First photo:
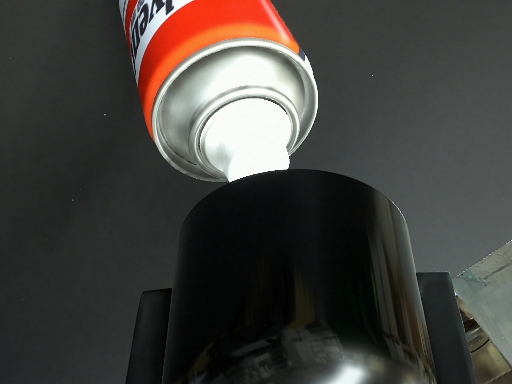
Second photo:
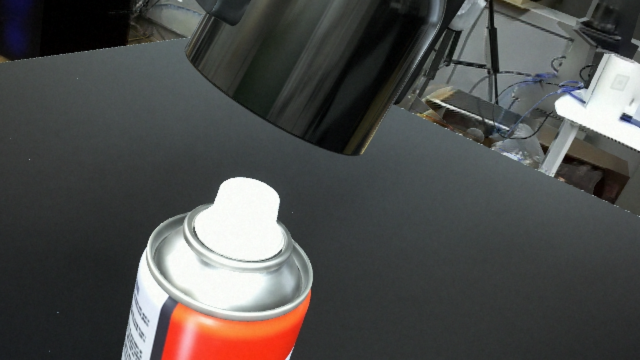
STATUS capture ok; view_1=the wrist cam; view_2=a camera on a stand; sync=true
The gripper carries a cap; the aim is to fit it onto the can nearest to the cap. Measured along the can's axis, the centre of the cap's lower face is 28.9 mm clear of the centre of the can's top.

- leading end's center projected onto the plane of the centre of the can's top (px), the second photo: [251, 192]
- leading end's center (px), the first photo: [292, 251]
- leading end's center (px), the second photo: [277, 99]
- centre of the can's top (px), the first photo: [259, 170]
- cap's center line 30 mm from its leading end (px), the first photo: [297, 372]
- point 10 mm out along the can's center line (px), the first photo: [269, 195]
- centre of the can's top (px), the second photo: [250, 191]
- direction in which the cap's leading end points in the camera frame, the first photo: [0.01, -0.72, 0.70]
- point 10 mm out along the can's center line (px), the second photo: [259, 161]
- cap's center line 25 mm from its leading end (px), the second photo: [326, 14]
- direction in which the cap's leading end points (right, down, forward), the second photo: [-0.51, 0.81, 0.28]
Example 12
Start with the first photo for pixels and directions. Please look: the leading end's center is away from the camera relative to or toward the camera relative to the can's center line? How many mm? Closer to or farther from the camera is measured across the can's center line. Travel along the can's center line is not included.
toward, 0.1 mm
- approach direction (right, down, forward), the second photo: [-0.28, 0.85, 0.44]
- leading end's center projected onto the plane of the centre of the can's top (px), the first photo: [258, 170]
